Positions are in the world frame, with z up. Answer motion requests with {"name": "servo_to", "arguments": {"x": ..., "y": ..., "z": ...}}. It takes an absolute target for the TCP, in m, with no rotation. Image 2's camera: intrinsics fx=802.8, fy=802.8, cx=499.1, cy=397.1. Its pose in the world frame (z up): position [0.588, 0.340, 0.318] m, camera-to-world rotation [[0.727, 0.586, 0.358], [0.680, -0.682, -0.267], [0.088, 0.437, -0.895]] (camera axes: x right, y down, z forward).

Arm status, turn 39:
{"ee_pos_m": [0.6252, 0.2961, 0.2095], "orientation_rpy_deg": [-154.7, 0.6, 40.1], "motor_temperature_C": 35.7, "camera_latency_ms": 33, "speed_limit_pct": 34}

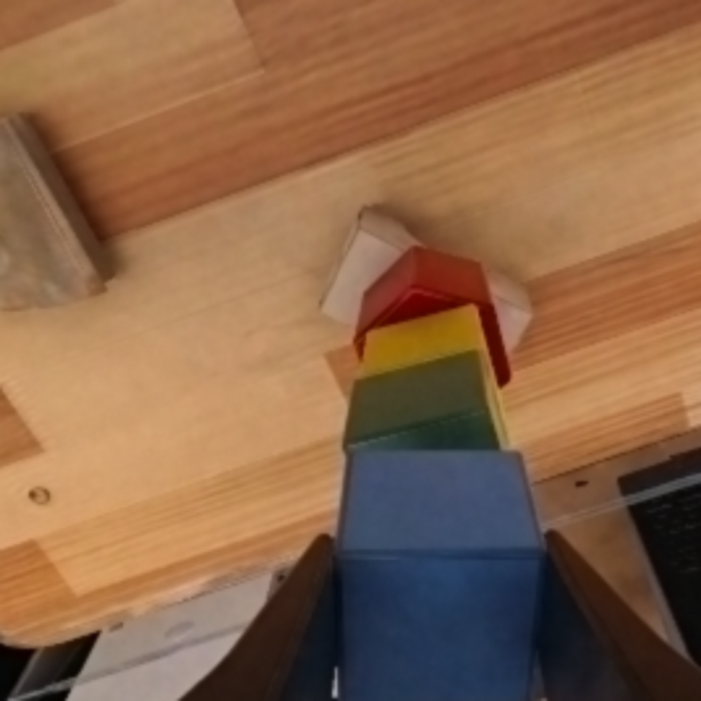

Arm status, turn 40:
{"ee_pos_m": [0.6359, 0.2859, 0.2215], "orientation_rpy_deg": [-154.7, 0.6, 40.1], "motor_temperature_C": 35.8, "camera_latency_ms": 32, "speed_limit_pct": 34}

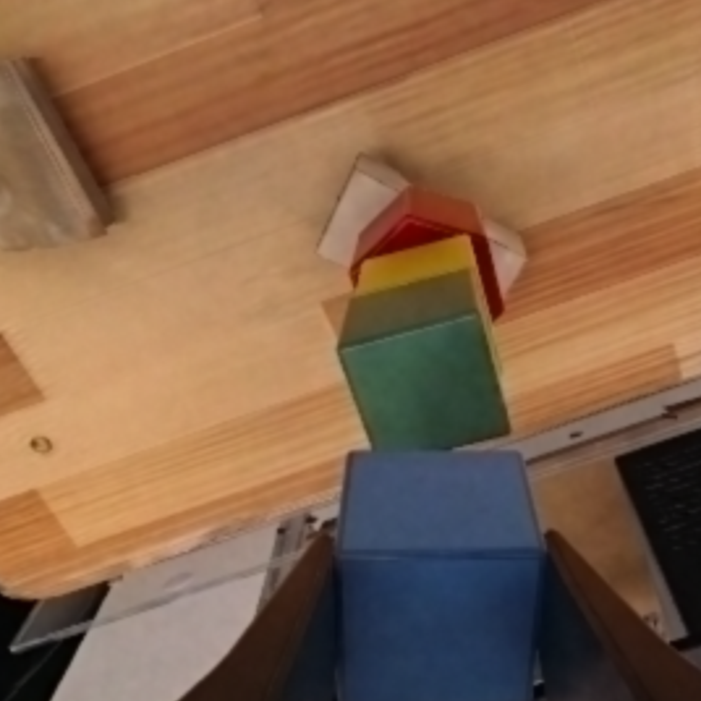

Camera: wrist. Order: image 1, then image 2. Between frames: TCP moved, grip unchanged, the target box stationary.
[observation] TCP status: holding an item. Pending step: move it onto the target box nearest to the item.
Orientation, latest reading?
[-154.7, 0.6, 40.1]
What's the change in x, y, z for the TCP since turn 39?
[0.0107, -0.0102, 0.0120]
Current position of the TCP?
[0.6359, 0.2859, 0.2215]
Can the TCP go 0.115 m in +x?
{"name": "servo_to", "arguments": {"x": 0.7509, "y": 0.2859, "z": 0.2215}}
